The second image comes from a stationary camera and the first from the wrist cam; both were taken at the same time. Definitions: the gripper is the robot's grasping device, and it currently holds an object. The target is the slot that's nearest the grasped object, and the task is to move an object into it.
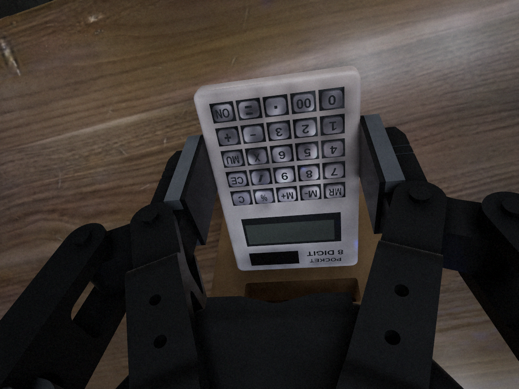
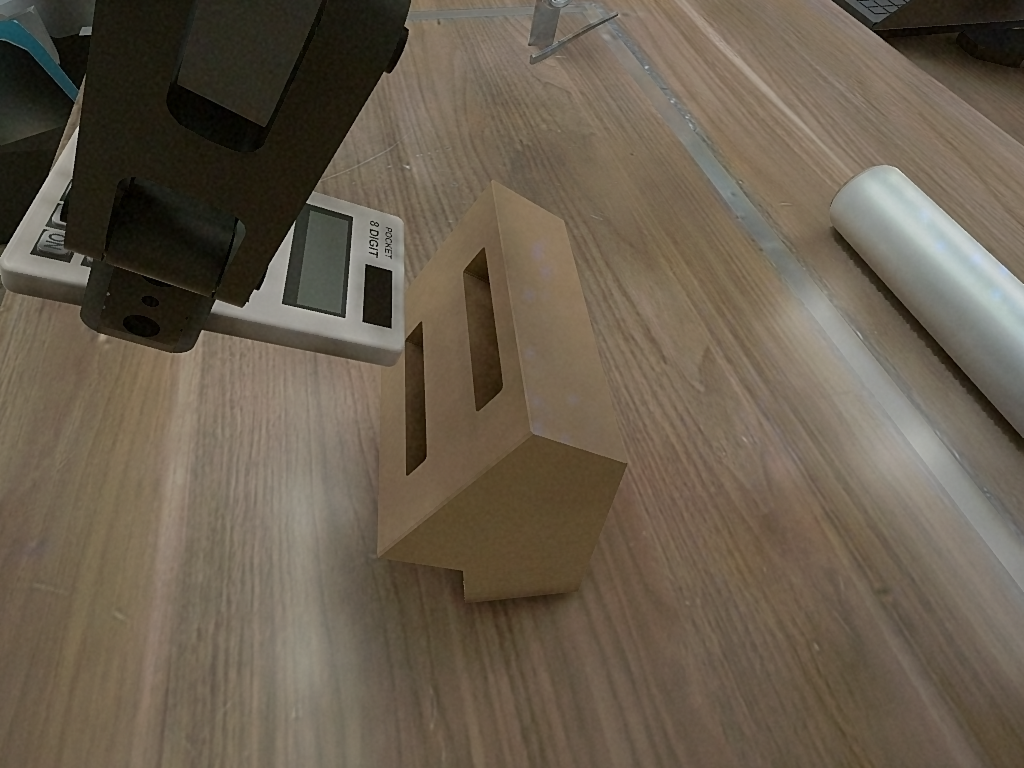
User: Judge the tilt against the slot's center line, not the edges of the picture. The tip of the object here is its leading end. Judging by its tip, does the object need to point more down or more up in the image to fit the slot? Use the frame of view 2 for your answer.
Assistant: down
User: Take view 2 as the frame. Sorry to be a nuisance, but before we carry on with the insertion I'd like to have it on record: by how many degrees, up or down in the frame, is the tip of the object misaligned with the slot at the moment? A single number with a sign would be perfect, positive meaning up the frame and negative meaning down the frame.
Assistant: +8.1°
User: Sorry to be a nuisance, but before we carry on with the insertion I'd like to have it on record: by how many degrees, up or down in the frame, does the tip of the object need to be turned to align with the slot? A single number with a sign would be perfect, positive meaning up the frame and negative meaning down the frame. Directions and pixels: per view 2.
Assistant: -8.1°
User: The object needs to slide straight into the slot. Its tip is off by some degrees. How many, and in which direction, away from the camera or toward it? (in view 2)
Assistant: 6.9 degrees, toward the camera.
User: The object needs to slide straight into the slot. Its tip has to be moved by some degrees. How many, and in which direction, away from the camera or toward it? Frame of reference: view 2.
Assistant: 6.9 degrees, away from the camera.
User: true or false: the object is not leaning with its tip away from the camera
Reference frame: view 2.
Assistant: true
